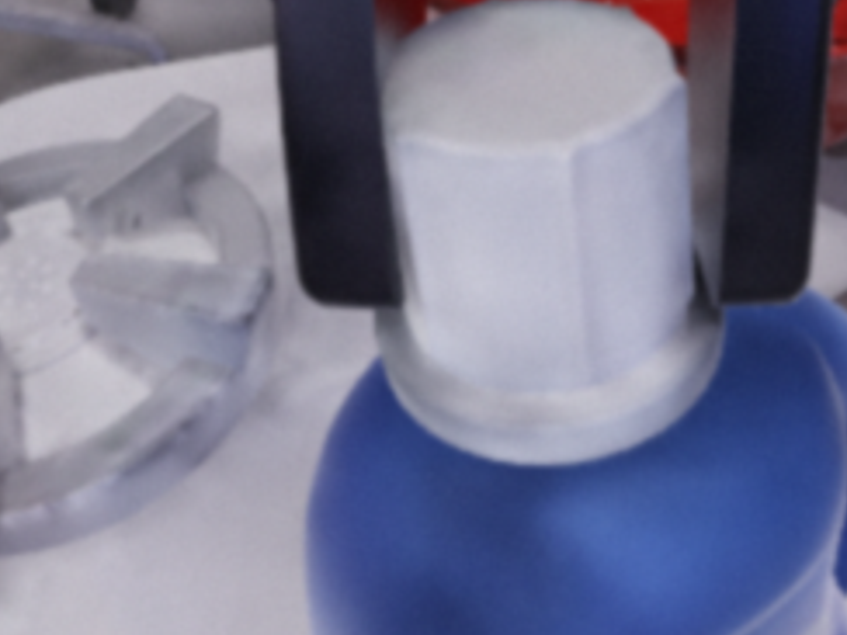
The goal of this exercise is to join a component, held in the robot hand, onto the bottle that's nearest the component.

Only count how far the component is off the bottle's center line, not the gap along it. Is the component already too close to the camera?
Yes

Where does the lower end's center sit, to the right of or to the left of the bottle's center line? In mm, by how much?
1.5 mm left

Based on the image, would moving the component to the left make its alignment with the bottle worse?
Yes

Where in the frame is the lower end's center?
[552, 332]

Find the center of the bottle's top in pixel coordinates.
[573, 350]

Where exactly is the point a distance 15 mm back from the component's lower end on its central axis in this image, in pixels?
[534, 175]

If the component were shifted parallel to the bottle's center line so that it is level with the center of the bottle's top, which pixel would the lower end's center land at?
[555, 370]

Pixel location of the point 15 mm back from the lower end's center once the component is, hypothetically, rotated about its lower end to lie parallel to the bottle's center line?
[539, 174]
